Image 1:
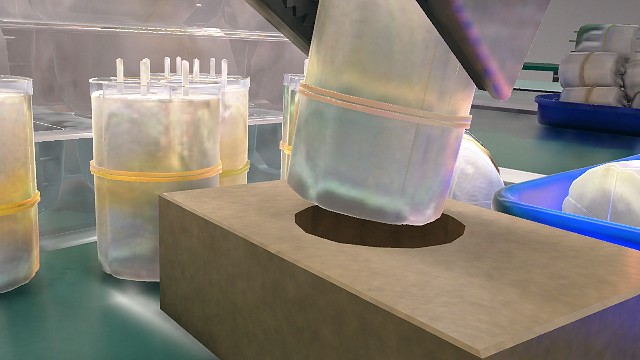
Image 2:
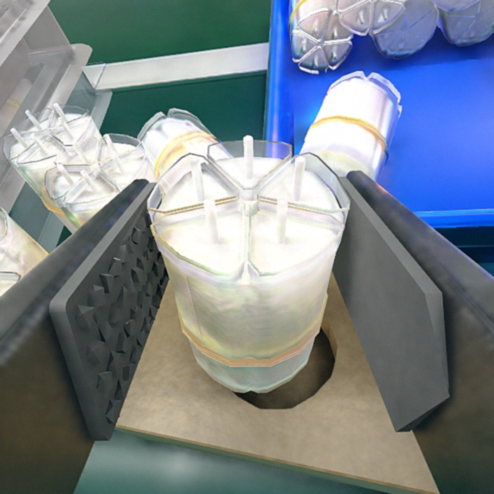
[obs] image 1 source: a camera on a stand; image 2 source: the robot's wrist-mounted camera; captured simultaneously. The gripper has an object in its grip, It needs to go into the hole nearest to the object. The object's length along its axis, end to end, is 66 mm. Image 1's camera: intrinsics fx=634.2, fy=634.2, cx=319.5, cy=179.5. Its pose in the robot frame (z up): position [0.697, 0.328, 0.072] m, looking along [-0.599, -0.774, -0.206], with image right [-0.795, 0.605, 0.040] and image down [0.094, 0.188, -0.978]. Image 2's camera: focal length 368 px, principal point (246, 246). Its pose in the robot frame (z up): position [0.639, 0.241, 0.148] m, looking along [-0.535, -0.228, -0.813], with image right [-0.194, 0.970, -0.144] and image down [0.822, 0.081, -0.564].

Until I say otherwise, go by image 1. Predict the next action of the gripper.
Swing the object's tail end 9° left, pivoting on its leading end. Shift the object 4 mm right and 6 mm closer to the camera. Then guide it straight in.

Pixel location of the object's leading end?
(362, 201)

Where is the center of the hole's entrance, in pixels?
(378, 221)

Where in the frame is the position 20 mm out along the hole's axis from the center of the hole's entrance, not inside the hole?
(383, 135)

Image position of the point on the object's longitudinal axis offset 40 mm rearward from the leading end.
(399, 32)

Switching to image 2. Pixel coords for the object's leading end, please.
(252, 334)

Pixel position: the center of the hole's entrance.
(273, 344)

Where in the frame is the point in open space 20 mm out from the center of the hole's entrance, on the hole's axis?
(267, 319)

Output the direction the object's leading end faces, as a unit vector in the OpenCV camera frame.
[0.03, 0.65, 0.76]

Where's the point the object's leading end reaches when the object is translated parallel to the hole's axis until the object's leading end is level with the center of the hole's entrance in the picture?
(253, 338)

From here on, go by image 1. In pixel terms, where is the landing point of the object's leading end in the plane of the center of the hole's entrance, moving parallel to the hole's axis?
(361, 214)
